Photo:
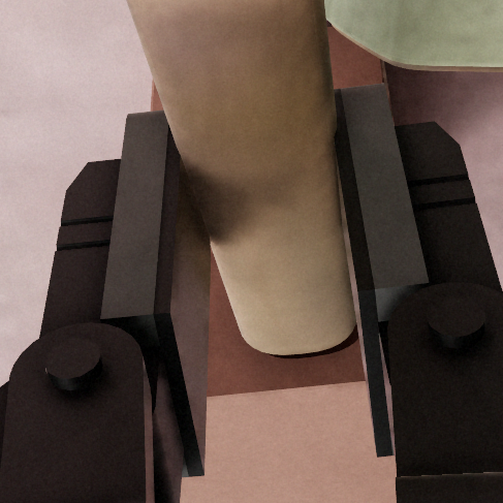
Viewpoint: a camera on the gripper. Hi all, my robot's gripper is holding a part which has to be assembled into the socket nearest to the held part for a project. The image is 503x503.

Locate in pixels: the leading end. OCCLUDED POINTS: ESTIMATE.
[297, 313]
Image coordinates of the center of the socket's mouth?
[308, 319]
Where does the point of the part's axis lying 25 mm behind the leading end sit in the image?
[284, 252]
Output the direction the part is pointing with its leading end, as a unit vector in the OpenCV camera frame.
[0.12, 0.51, 0.85]
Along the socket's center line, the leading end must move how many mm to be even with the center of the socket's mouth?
17 mm
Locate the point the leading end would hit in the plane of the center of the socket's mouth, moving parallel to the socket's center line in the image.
[314, 375]
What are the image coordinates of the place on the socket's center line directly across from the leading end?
[292, 256]
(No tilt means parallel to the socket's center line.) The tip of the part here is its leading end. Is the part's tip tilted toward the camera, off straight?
No.
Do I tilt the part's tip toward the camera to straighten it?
Yes.
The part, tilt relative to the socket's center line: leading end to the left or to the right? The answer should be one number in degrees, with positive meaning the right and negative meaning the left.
-1
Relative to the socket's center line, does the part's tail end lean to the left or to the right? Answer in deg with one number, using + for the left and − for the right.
-1
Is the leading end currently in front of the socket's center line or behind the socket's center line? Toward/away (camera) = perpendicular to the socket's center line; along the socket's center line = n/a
In front
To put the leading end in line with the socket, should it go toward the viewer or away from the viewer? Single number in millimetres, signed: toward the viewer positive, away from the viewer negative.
-11
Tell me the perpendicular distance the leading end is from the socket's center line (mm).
11
